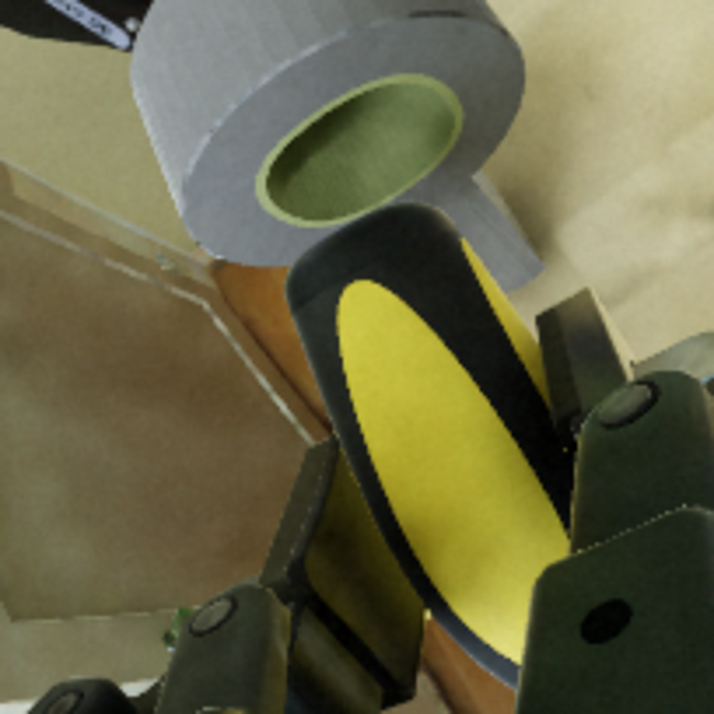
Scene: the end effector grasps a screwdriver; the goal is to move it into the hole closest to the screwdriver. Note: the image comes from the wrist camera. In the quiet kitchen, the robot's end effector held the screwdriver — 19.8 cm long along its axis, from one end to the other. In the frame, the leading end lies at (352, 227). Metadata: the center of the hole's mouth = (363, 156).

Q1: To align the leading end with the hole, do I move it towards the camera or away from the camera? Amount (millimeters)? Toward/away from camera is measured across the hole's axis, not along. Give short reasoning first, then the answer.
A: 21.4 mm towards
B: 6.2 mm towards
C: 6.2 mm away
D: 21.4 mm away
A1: Leading end at (352, 227), hole at (363, 156)
Gap along the axis ≈ 12.3 mm
Pushed straight in, it lands at (314, 156)
Its miss has a component of 23.7 px towards the camera
Scale that way ≈ 3.81 px/mm
Offset = 23.7 / 3.81 = 6.2 mm
So: C
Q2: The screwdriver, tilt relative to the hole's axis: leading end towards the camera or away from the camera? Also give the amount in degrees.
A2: towards, 16°
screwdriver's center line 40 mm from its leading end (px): (501, 505)
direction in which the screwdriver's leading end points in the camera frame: [-0.46, -0.84, 0.28]
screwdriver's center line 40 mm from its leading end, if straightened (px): (502, 505)
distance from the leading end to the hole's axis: 8.6 mm
